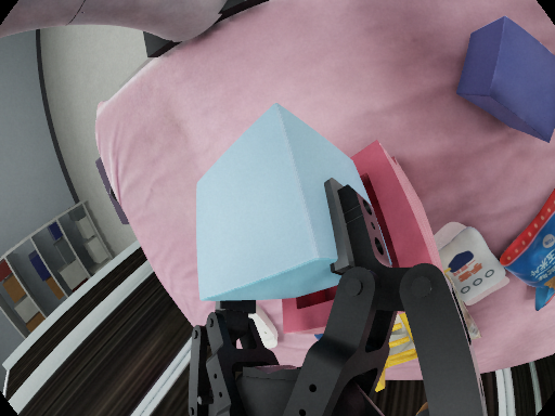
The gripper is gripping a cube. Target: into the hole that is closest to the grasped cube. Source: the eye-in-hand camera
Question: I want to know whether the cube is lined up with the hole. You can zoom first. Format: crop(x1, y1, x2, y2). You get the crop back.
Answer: crop(180, 90, 430, 340)
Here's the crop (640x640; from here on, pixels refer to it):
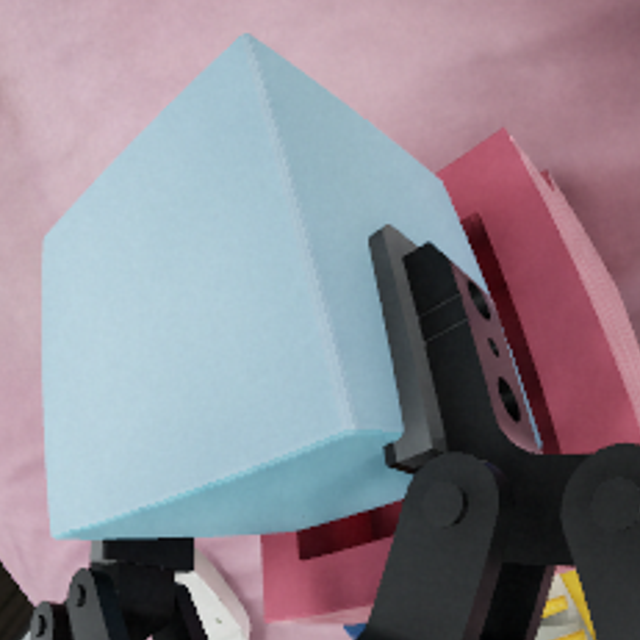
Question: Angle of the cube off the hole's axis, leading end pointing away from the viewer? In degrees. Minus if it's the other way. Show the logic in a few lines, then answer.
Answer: If it were straight, the cube would be seen about 43° from end-on
It's seen about 35° from end-on
Its back end leans 43 - 35 = 8° toward the viewer, so its leading end points away from the viewer
Answer: 8
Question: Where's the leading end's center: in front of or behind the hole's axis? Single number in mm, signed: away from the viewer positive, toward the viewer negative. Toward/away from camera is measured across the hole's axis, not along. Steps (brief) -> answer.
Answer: Leading end at (370, 363), hole at (393, 389)
Gap along the axis ≈ 7.4 mm
Pushed straight in, it lands at (387, 372)
Its miss has a component of 13.7 px away from the viewer
Scale that way ≈ 2.95 px/mm
Offset = 13.7 / 2.95 = 4.6 mm
Answer: 4.6
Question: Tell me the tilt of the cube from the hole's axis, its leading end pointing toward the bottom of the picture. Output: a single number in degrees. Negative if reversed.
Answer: -7
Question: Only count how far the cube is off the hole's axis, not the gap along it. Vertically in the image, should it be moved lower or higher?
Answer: Lower
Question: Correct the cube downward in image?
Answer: Yes
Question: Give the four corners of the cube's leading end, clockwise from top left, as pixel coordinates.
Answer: (249, 304), (443, 180), (544, 447), (293, 532)
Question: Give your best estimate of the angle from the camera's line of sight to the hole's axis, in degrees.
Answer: 39°
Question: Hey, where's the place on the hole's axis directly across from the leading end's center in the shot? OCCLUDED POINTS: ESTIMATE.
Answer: (376, 380)
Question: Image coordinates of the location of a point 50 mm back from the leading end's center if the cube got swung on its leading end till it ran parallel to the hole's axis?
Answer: (216, 282)
